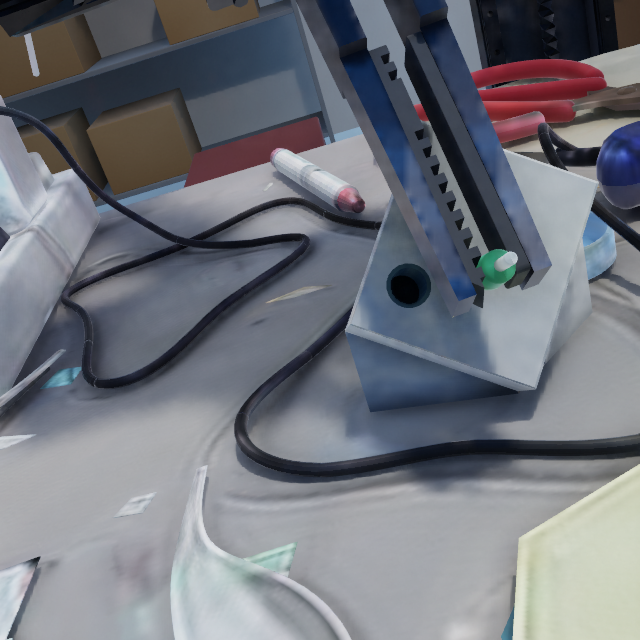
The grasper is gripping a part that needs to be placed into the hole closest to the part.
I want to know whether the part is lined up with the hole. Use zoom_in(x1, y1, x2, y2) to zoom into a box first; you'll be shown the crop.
zoom_in(360, 160, 600, 400)
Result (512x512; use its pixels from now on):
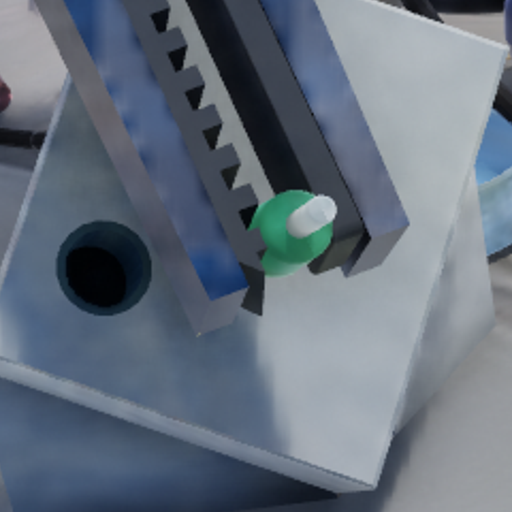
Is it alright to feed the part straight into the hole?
No. Shift the part 11.3 mm to the left and 1.8 mm toward the top of the picture. Then slide it straight in.
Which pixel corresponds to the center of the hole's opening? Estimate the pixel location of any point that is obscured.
[104, 268]
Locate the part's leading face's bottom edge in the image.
[273, 279]
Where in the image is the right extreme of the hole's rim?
[142, 268]
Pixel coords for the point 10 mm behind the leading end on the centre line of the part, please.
[301, 223]
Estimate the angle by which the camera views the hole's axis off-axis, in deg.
13
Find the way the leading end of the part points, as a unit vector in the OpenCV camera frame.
[-0.03, 0.10, 0.99]
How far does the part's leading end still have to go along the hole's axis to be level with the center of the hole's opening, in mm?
Unclear when looking along the axis: about 17 to 36 mm. A look from the side would settle it.
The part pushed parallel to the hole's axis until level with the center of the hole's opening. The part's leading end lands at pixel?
[209, 285]
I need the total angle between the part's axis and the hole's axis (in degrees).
2
